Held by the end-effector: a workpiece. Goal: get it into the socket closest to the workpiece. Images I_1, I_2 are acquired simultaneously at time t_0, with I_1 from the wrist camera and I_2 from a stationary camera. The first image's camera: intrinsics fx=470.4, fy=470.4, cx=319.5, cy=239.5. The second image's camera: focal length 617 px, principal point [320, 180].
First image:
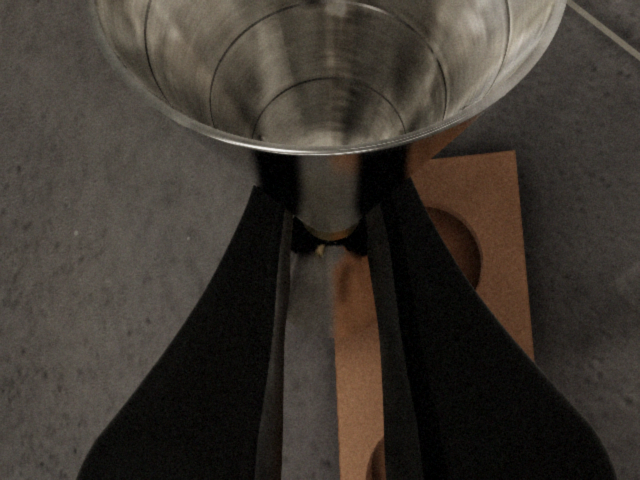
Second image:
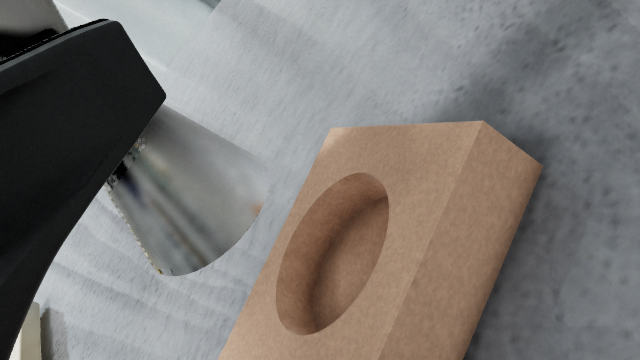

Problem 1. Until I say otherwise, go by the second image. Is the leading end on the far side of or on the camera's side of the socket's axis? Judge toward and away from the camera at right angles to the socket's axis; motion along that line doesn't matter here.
Far side

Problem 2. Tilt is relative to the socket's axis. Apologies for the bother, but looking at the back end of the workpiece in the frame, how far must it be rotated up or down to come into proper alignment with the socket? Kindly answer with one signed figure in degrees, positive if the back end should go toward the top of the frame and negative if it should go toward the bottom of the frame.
-14.2°

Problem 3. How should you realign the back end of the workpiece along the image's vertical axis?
Tilt it down

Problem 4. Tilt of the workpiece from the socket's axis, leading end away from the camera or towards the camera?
Away

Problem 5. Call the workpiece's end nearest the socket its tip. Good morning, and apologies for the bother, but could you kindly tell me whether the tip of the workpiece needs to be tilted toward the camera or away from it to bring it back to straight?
Toward
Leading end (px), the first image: [332, 273]
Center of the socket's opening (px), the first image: [417, 261]
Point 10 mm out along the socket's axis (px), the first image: [415, 259]
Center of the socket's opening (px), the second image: [327, 250]
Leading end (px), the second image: [207, 212]
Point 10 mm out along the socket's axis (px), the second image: [297, 233]
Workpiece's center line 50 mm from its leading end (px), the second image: [70, 82]
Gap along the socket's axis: 25.0 mm
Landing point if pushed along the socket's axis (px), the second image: [280, 249]
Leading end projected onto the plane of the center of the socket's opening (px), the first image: [348, 276]
